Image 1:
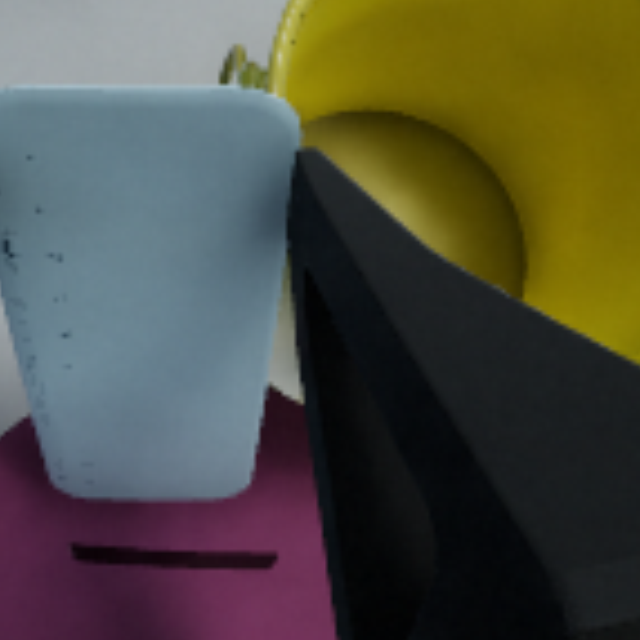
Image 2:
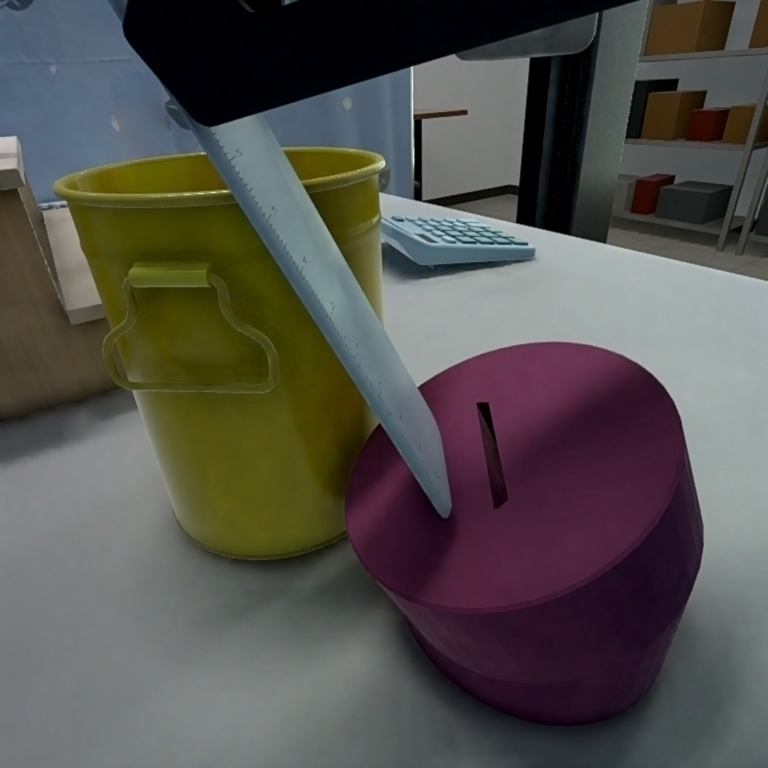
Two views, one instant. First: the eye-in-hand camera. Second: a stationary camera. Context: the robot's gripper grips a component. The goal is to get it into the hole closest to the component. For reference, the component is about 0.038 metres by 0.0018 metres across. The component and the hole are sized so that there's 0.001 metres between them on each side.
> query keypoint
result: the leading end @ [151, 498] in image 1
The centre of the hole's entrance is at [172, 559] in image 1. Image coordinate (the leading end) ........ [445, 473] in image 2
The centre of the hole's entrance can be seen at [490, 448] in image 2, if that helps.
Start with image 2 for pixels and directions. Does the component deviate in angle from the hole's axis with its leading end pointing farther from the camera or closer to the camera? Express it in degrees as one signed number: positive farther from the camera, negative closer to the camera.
-1
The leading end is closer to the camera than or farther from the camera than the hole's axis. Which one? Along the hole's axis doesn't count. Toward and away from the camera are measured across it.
Closer
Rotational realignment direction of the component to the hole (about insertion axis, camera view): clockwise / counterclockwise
clockwise
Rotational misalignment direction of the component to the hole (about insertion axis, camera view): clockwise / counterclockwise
counterclockwise
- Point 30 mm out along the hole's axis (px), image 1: [168, 510]
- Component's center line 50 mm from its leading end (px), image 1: [144, 392]
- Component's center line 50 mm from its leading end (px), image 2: [355, 323]
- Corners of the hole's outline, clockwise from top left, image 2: [476, 403], [488, 399], [509, 505], [494, 509]
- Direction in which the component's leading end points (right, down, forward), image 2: [0.45, 0.74, 0.50]
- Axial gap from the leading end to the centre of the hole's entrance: 0.7 mm
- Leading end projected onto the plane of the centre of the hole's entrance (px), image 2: [446, 475]
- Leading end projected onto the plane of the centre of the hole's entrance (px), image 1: [151, 500]
